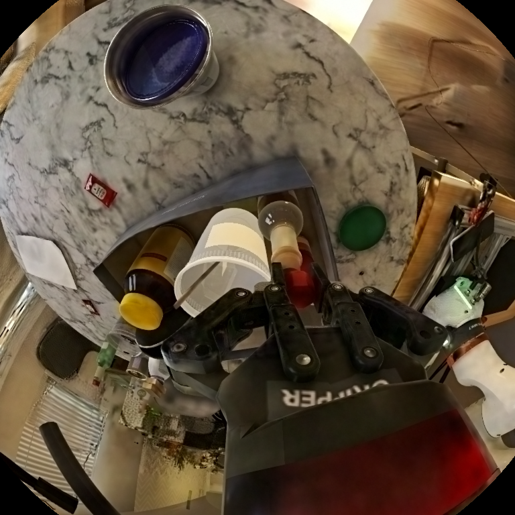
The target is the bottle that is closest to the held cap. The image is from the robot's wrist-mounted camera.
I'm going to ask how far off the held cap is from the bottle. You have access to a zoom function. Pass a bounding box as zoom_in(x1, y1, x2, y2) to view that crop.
zoom_in(250, 220, 350, 320)
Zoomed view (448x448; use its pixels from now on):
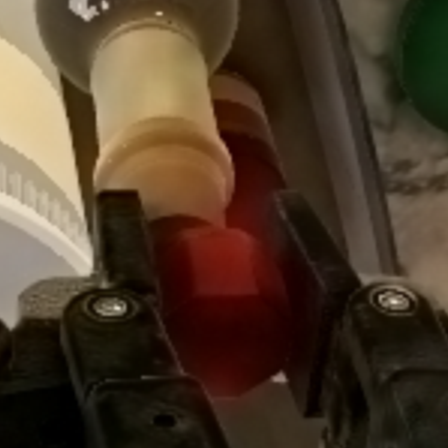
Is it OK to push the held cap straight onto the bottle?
No. Shift the held cap 4.1 mm left and 4.4 mm away from the camera. Then slide it straight on.
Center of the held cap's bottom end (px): (204, 282)
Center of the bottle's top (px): (175, 253)
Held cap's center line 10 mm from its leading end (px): (213, 327)
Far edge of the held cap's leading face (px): (211, 333)
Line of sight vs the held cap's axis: 44°
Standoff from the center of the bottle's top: 12.5 mm
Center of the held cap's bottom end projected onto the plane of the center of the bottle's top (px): (195, 231)
